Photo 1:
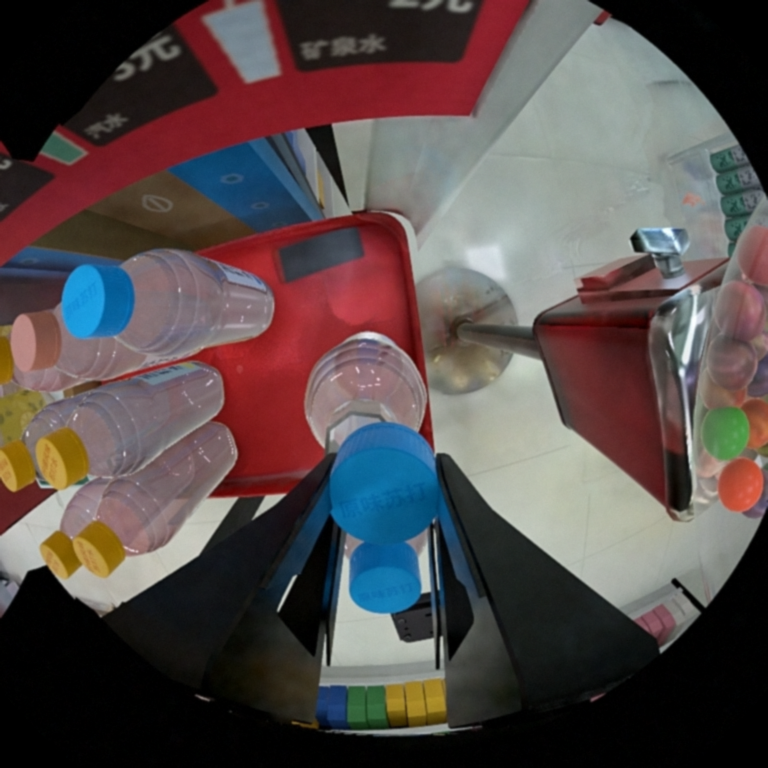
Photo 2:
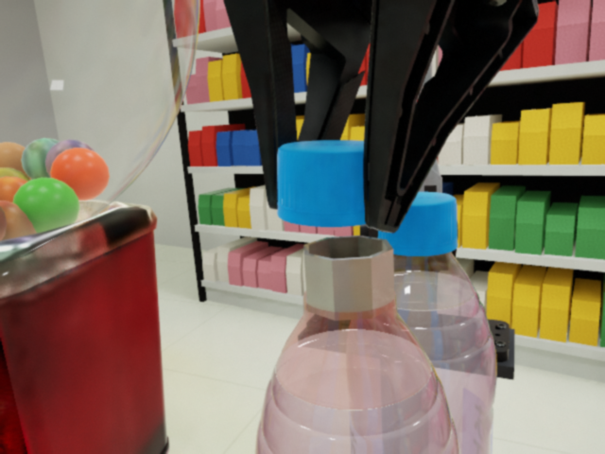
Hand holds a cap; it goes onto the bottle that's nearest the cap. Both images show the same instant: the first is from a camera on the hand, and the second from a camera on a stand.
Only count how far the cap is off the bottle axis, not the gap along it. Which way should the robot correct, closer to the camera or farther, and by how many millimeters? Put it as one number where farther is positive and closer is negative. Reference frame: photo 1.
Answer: -4.3 mm

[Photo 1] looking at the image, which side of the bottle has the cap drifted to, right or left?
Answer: right

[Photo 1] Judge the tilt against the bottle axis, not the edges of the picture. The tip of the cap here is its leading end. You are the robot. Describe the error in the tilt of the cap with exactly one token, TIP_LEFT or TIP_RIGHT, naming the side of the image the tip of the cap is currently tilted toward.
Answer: TIP_RIGHT

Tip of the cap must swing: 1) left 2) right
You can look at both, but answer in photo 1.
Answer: 1
